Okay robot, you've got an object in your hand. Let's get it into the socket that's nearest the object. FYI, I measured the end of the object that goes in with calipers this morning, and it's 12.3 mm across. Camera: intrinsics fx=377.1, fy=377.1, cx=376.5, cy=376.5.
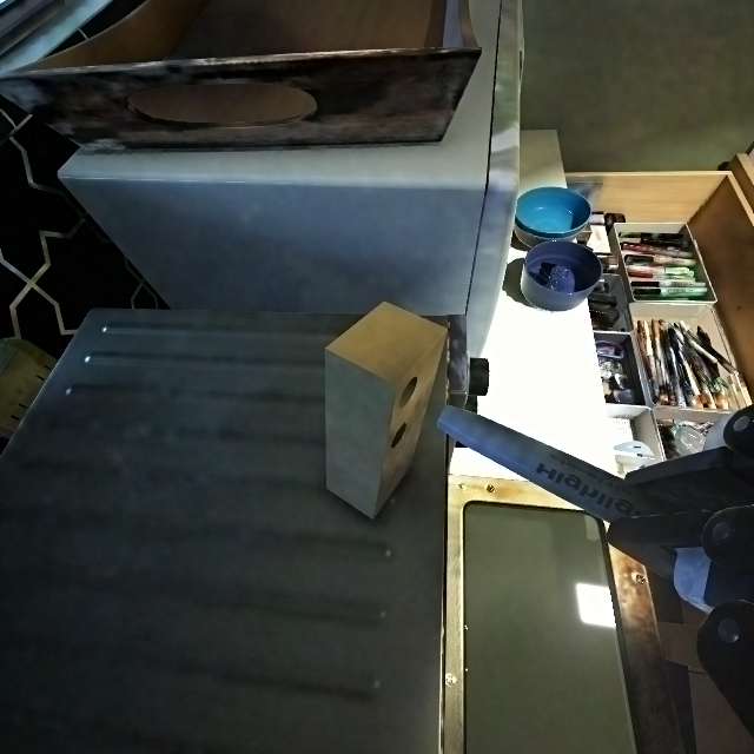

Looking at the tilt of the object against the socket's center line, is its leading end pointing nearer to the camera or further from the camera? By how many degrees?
further, 2°
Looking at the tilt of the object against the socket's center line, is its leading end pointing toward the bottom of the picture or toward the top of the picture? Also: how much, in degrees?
down, 2°
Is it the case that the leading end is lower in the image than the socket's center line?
yes
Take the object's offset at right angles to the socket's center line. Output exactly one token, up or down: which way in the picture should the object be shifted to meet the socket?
up
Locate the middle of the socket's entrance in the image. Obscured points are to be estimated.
(408, 392)
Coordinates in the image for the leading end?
(442, 415)
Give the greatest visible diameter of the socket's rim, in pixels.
36 px
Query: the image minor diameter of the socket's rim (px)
9 px
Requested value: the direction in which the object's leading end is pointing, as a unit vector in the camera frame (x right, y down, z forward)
[-0.83, -0.41, 0.37]
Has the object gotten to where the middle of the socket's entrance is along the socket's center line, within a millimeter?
no
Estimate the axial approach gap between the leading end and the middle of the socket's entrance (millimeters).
15.5 mm
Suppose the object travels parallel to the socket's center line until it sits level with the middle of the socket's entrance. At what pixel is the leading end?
(406, 396)
